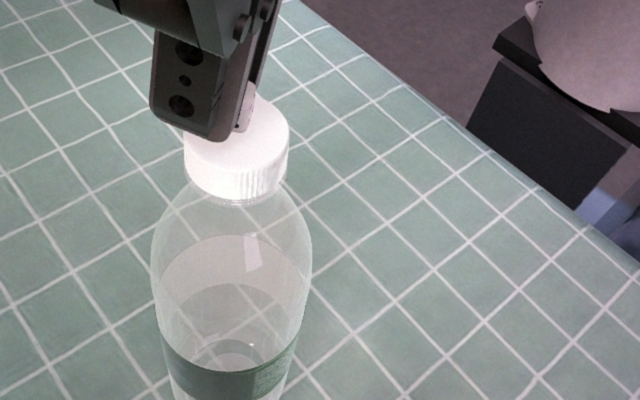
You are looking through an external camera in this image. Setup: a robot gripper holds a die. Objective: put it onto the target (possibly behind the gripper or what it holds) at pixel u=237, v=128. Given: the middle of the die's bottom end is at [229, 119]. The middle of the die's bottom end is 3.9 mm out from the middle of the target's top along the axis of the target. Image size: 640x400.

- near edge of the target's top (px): [236, 169]
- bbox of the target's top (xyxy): [183, 90, 289, 169]
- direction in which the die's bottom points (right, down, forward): [-0.18, 0.65, 0.74]
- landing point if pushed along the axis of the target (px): [229, 129]
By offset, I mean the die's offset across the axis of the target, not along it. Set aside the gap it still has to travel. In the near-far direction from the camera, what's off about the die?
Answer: It's too near the camera.
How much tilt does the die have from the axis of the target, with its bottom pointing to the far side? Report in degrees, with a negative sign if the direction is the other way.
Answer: -5
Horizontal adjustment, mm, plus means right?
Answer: 2 mm
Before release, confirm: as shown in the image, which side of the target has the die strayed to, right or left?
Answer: Left
